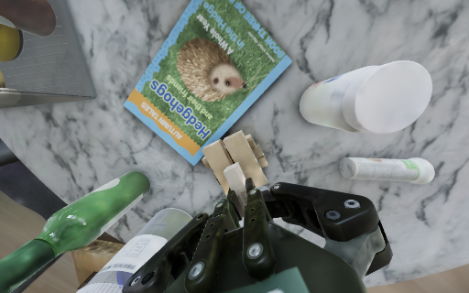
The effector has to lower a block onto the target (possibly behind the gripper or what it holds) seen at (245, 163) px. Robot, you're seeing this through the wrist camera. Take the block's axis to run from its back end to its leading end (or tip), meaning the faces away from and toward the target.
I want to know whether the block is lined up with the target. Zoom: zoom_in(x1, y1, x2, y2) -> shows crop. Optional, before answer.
zoom_in(160, 113, 340, 293)
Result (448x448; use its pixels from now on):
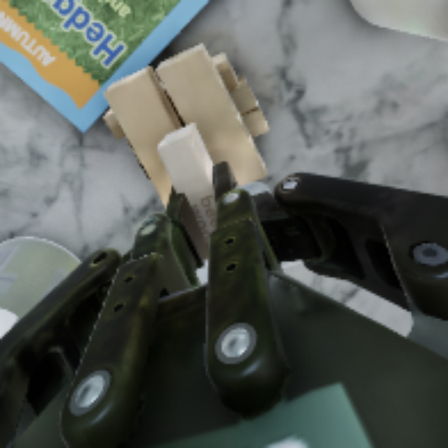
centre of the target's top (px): (213, 125)
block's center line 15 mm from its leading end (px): (210, 213)
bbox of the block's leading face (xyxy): [165, 122, 259, 276]
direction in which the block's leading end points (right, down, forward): [0.12, -0.05, 0.99]
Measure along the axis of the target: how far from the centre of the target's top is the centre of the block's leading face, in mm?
Unclear from this far: about 9 to 27 mm. A closer look would help.
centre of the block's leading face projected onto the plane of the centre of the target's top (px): (211, 180)
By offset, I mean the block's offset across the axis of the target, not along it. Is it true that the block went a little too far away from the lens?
Yes
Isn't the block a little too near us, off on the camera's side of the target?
No
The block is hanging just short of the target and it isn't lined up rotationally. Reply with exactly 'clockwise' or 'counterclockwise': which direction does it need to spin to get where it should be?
counterclockwise
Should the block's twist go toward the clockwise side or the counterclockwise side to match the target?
counterclockwise
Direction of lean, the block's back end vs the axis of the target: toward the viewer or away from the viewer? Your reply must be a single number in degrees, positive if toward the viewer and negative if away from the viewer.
13
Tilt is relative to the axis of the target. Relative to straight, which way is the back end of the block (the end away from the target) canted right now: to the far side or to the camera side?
Camera side
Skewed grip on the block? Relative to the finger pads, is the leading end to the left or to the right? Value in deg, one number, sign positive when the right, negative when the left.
1
